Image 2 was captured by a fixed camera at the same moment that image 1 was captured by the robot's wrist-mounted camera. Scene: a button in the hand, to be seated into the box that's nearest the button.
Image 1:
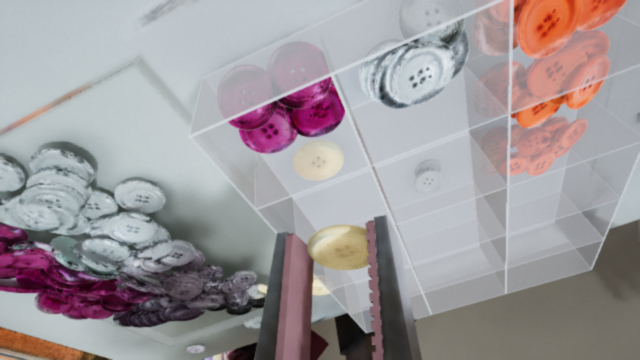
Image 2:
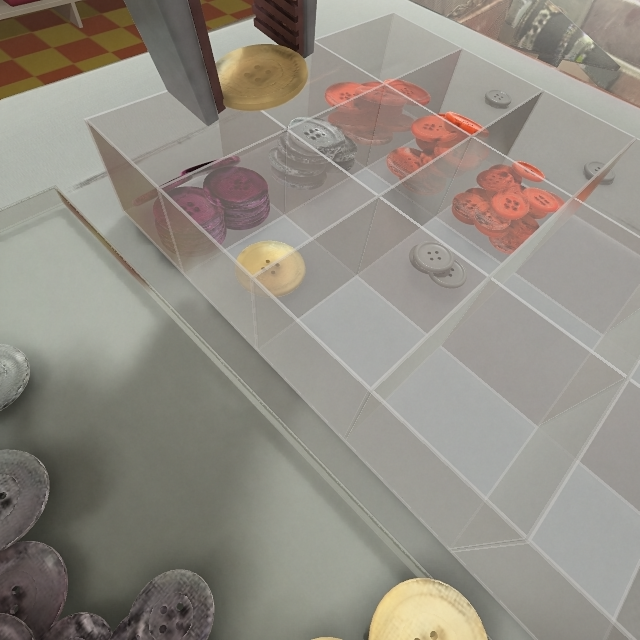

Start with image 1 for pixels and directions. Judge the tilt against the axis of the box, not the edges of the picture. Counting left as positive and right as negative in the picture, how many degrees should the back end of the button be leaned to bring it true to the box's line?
-10°
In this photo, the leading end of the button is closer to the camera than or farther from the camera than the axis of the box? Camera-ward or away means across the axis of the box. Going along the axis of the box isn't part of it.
closer
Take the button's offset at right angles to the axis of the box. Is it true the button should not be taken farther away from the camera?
No
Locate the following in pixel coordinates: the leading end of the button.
(344, 245)
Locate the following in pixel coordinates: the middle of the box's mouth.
(329, 217)
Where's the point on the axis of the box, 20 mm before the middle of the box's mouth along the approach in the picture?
(336, 252)
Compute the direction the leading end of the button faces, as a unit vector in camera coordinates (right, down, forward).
[0.05, -0.71, 0.70]
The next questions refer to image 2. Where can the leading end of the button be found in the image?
(259, 81)
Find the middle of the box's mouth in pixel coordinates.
(272, 192)
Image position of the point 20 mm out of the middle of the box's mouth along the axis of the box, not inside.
(271, 138)
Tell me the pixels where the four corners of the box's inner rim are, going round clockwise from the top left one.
(160, 188), (286, 130), (376, 195), (252, 275)
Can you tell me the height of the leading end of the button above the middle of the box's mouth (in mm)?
27.6 mm
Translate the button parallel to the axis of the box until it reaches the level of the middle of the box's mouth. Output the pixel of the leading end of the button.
(261, 161)
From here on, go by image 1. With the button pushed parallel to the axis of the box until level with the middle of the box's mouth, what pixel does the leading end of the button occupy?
(333, 195)
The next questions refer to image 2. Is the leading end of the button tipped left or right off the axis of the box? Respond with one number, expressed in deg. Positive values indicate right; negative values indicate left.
10
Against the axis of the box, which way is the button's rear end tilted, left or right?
left
